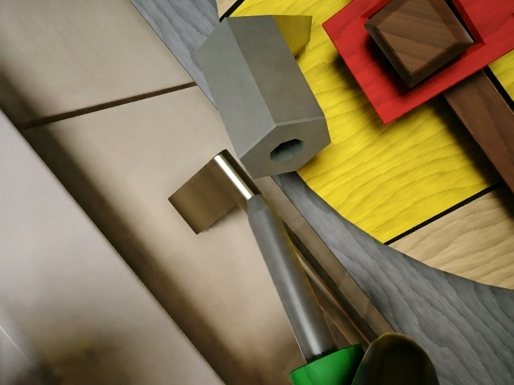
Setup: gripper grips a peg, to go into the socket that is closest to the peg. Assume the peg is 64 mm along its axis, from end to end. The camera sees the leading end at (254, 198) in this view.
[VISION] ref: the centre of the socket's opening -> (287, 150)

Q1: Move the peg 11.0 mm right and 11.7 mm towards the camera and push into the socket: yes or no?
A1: Yes. It's already straight, so go ahead.
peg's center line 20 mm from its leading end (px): (287, 275)
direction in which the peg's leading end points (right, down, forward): [-0.36, -0.84, 0.41]
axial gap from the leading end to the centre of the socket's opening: 1.9 mm
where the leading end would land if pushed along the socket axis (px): (251, 191)
